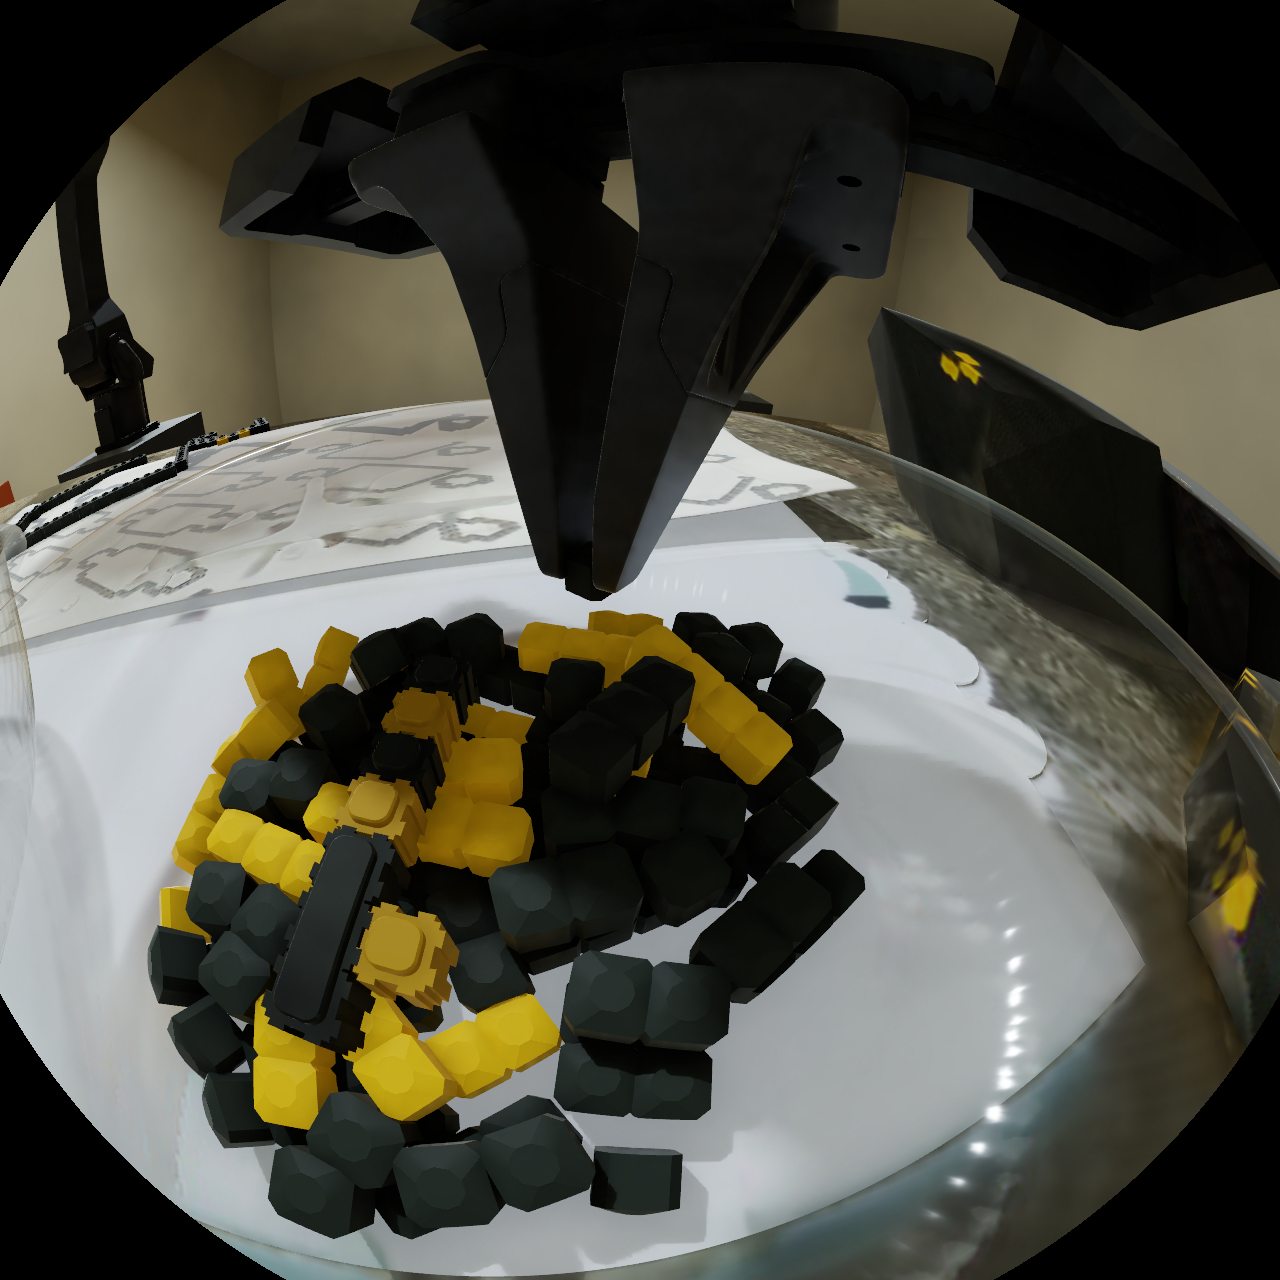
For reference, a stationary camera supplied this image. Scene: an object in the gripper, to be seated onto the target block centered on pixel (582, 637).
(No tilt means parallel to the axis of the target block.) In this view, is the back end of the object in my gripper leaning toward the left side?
Yes
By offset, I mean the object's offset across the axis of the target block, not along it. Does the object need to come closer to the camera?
Yes.
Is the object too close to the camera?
No.
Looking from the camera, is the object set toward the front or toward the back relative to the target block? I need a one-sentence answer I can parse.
It is set toward the back.
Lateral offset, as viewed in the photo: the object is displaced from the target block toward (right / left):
Right
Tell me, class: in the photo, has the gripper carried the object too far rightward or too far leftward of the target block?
It has carried it too far rightward.
